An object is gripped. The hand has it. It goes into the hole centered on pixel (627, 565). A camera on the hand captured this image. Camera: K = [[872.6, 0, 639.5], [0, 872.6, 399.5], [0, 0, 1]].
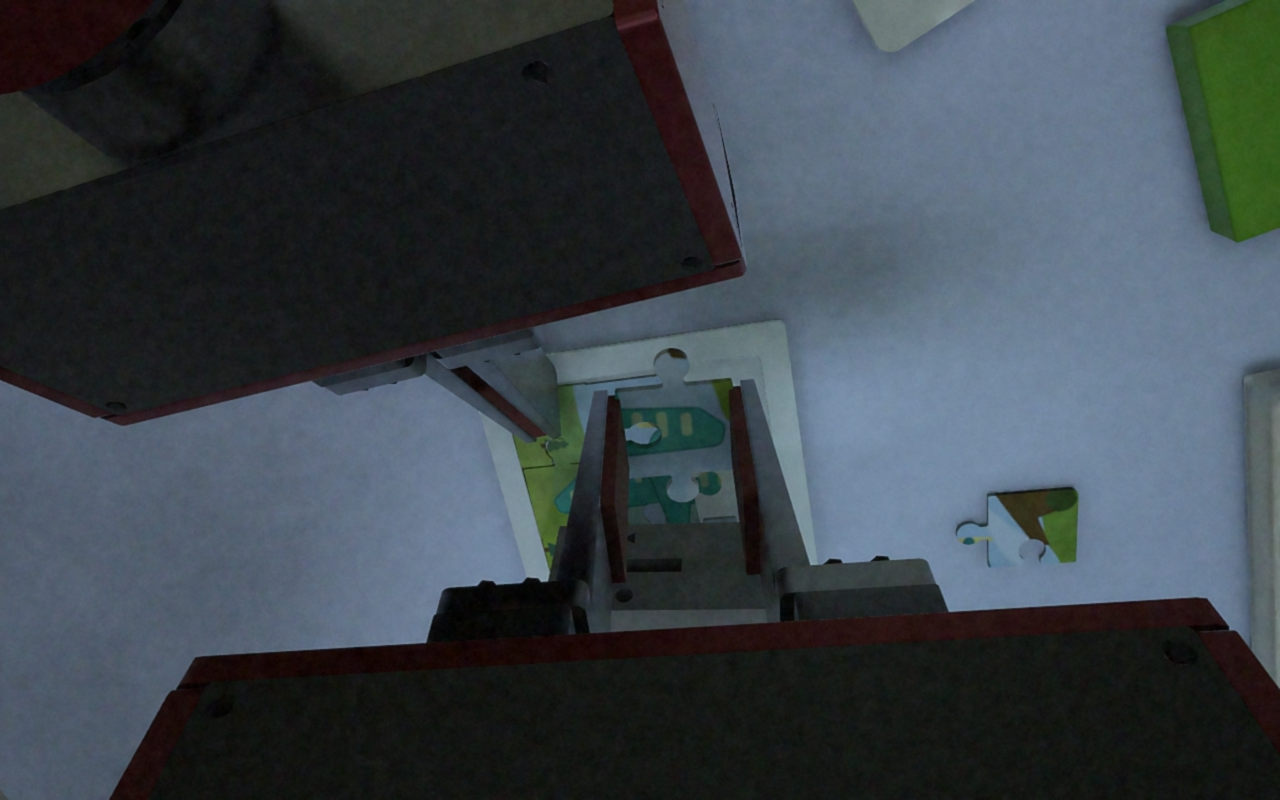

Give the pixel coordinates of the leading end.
(683, 499)

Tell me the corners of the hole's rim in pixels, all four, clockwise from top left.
(575, 560), (682, 558), (681, 571), (573, 573)

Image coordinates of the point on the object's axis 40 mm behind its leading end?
(672, 381)

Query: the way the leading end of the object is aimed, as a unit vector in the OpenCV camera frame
[0.10, 0.78, 0.62]

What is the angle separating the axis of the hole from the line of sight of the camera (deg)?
42 degrees

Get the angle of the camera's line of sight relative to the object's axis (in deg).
45 degrees

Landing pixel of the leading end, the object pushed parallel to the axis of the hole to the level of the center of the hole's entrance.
(691, 564)

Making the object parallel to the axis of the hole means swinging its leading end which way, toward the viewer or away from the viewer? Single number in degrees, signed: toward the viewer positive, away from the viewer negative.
1

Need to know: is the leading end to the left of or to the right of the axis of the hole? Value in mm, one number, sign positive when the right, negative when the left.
18

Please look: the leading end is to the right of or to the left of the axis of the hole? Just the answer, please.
right

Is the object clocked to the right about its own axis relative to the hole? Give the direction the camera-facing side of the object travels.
yes

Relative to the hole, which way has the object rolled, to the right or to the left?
right

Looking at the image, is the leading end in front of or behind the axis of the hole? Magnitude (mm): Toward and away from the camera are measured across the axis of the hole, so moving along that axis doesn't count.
in front, 3 mm

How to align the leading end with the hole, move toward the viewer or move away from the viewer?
away

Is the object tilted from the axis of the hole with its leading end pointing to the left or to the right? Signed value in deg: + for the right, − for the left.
-1

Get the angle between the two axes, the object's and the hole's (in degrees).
1 degree
